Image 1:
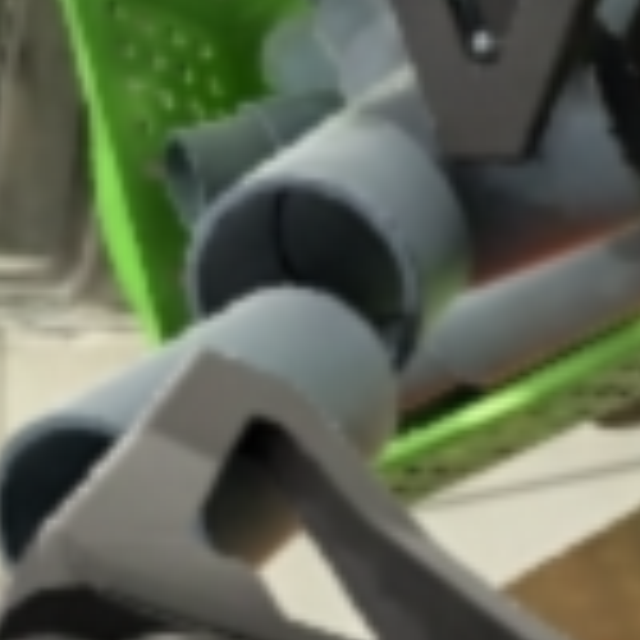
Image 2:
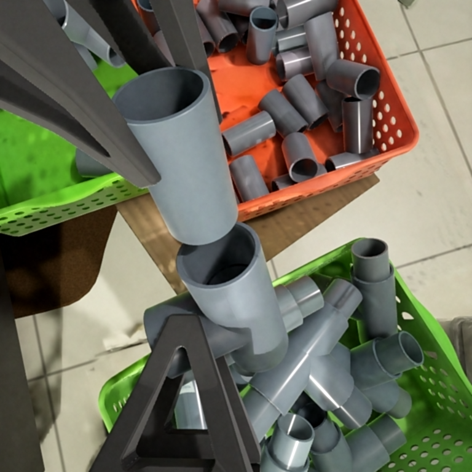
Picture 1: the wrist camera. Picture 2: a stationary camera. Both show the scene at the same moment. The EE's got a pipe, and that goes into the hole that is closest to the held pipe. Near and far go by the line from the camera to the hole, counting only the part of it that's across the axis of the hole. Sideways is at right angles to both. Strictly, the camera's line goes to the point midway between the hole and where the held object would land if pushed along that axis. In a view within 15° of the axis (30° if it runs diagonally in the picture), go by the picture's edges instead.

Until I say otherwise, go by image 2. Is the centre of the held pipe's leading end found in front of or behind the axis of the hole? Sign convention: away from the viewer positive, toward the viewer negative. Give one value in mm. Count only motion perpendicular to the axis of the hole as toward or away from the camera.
+10.6
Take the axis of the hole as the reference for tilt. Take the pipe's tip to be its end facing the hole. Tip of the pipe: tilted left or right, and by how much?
Left by 3°
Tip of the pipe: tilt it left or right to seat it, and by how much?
Right by 3°
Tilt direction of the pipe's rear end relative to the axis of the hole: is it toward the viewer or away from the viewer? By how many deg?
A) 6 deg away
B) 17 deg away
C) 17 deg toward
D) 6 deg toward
D
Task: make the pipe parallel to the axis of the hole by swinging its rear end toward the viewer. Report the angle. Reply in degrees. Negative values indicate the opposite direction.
-6
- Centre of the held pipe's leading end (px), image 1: [300, 389]
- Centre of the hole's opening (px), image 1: [300, 294]
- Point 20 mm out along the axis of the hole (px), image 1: [253, 340]
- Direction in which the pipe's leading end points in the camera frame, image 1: [0.44, -0.23, 0.87]
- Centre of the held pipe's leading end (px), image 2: [202, 216]
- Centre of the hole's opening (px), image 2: [217, 251]
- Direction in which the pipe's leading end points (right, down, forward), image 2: [0.15, 0.60, 0.79]
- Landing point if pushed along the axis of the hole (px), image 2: [211, 235]
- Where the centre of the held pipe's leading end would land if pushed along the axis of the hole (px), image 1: [328, 357]
